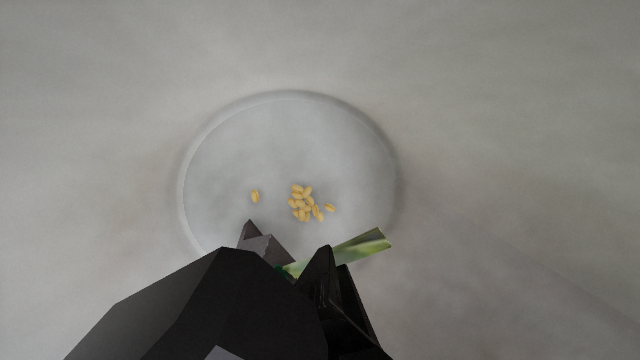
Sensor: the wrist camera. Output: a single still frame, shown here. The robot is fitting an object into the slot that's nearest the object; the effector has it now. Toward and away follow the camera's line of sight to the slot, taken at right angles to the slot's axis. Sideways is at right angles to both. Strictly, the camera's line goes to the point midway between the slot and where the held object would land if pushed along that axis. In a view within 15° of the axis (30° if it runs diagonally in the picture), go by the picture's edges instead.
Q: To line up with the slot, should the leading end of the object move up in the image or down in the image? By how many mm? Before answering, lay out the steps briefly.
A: Leading end at (288, 271), slot at (281, 273)
Gap along the axis ≈ 1.4 mm
Pushed straight in, it lands at (287, 271)
Its miss has a component of 1.3 px up in the image
Scale that way ≈ 1.27 px/mm
Offset = 1.3 / 1.27 = 1.0 mm
Final answer: Down, 1.0 mm
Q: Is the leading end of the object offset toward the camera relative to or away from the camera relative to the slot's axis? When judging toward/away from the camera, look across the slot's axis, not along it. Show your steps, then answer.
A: Leading end at (288, 271), slot at (281, 273)
Gap along the axis ≈ 1.4 mm
Pushed straight in, it lands at (287, 271)
Its miss has a component of 6.1 px away from the camera
Scale that way ≈ 0.64 px/mm
Offset = 6.1 / 0.64 = 9.5 mm
Final answer: Away
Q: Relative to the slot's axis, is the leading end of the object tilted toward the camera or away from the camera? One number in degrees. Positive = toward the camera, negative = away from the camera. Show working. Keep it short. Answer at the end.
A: If it were straight, the object would be seen about 58° from end-on
It's seen about 53° from end-on
Its back end leans 58 - 53 = 5° toward the camera, so its leading end points away from the camera
Final answer: -5
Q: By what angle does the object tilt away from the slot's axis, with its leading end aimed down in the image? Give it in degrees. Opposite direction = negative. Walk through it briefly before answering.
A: Leading end at (288, 271)
50 mm back along its center line: (336, 253)
If it were straight, that would be at (341, 262)
The difference has a component of 10.0 px up in the image
At about 1.34 px/mm, that's 10.0 / 1.34 = 7.5 mm
Its back end leans asin(7.5 / 50) = 9° that way, so its leading end points down in the image
Final answer: +9
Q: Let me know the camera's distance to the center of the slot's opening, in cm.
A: 18.2 cm
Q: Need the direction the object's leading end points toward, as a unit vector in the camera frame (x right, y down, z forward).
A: [-0.83, 0.45, 0.32]
